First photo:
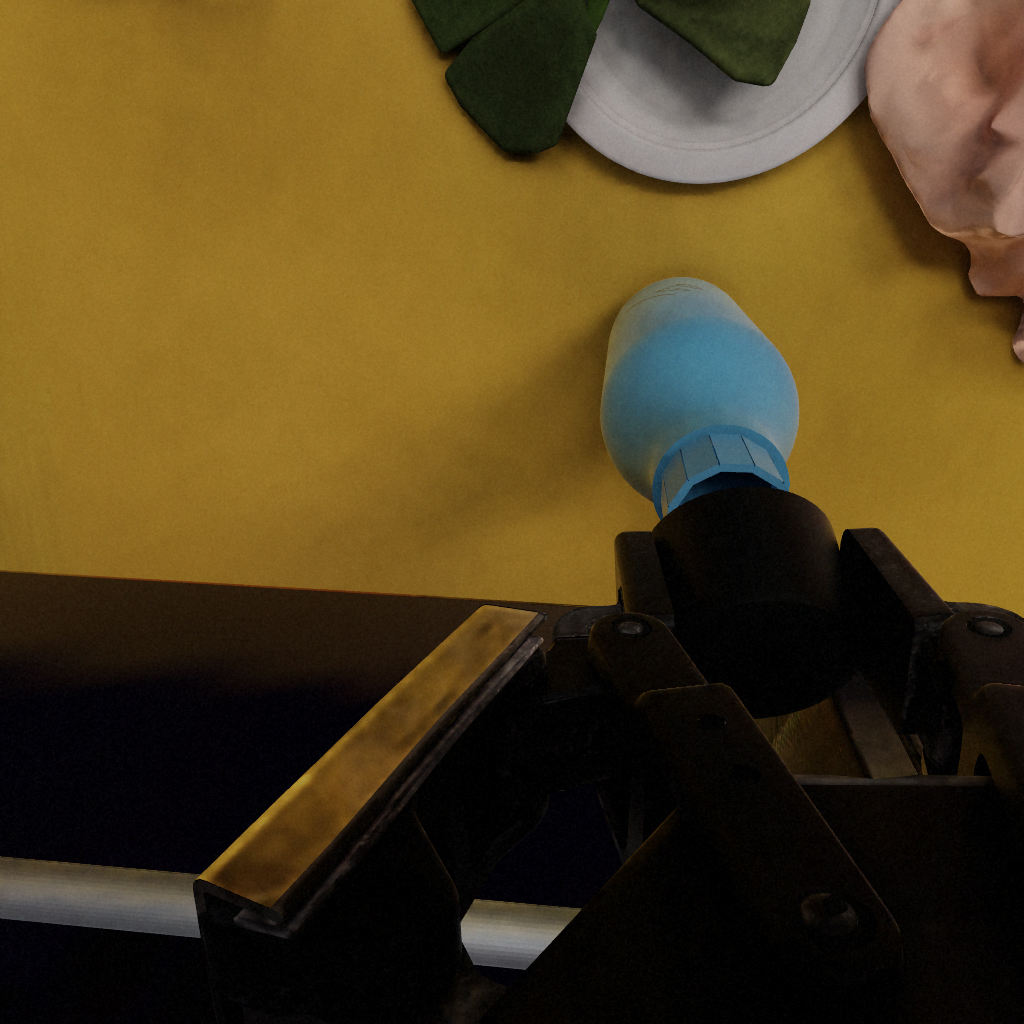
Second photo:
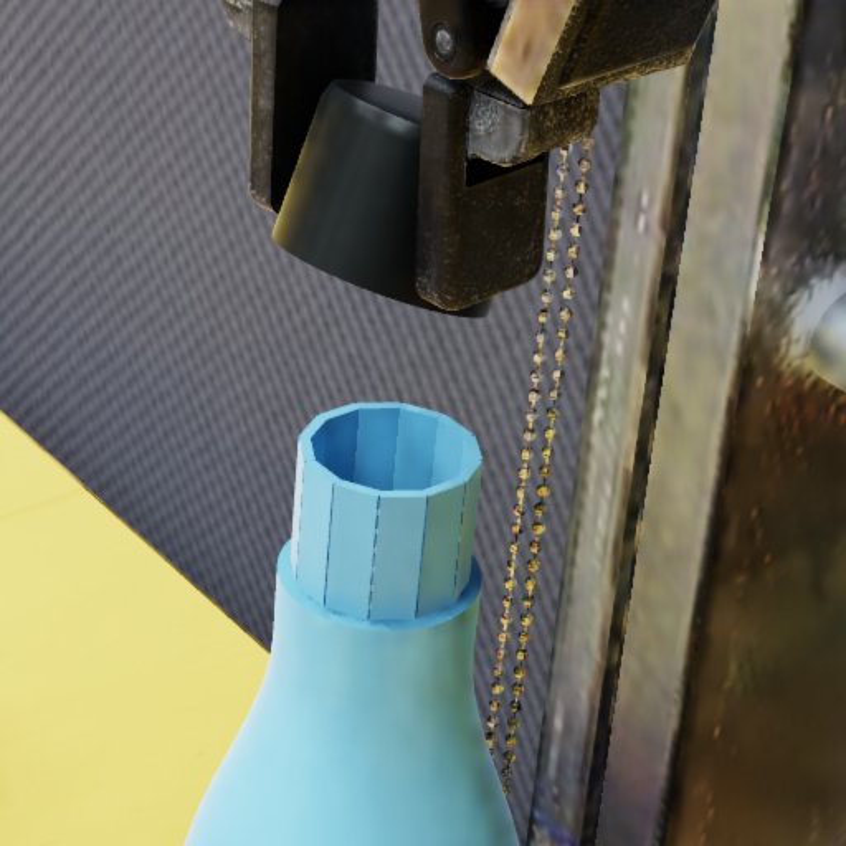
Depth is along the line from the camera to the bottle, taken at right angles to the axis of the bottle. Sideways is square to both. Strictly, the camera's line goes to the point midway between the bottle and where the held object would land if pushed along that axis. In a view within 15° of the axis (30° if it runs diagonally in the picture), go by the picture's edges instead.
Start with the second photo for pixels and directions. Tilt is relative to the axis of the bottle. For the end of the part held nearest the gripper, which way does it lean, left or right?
right
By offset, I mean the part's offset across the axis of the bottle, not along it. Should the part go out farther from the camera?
Yes
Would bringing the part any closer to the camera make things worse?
Yes
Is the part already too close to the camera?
Yes
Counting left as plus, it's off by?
4.2 mm
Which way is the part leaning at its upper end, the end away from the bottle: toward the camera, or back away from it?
Back away from it
